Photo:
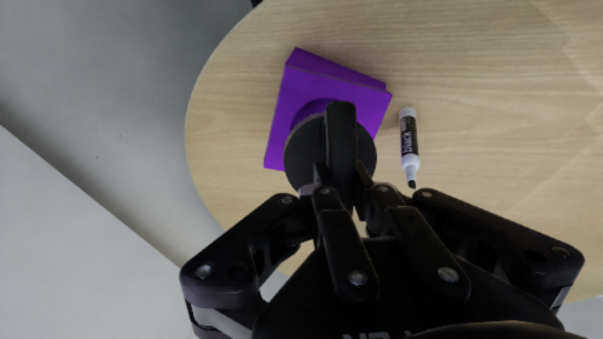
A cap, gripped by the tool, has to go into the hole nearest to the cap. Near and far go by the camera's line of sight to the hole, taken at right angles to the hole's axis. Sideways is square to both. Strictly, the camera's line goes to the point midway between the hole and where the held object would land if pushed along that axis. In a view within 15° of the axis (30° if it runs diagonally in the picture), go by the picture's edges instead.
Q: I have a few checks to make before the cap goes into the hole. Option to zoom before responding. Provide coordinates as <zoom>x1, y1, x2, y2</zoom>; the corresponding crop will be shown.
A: <zoom>210, 10, 440, 240</zoom>
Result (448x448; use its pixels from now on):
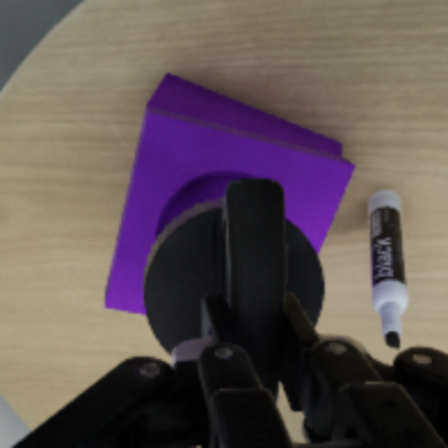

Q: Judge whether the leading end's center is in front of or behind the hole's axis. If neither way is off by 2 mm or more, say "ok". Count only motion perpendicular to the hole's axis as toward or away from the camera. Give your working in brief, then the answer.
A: Leading end at [227, 281], hole at [221, 236]
Gap along the axis ≈ 73.7 mm
Pushed straight in, it lands at [201, 218]
Its miss has a component of 25.0 px toward the viewer
Scale that way ≈ 1.72 px/mm
Offset = 25.0 / 1.72 = 14.5 mm
Final answer: In front

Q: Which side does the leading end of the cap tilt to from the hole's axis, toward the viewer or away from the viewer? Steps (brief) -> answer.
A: Leading end at [227, 281]
50 mm back along its center line: [248, 324]
If it were straight, that would be at [255, 350]
The difference has a component of 24.7 px toward the viewer
At about 2.48 px/mm, that's 24.7 / 2.48 = 10.0 mm
Its tail end leans asin(10.0 / 50) = 12° that way, so its leading end points away from the viewer
Final answer: Away

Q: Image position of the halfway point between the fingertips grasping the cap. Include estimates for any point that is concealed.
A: [246, 319]

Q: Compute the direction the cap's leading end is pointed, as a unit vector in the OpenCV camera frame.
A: [-0.05, -0.33, 0.94]

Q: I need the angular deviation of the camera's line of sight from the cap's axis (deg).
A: 18°
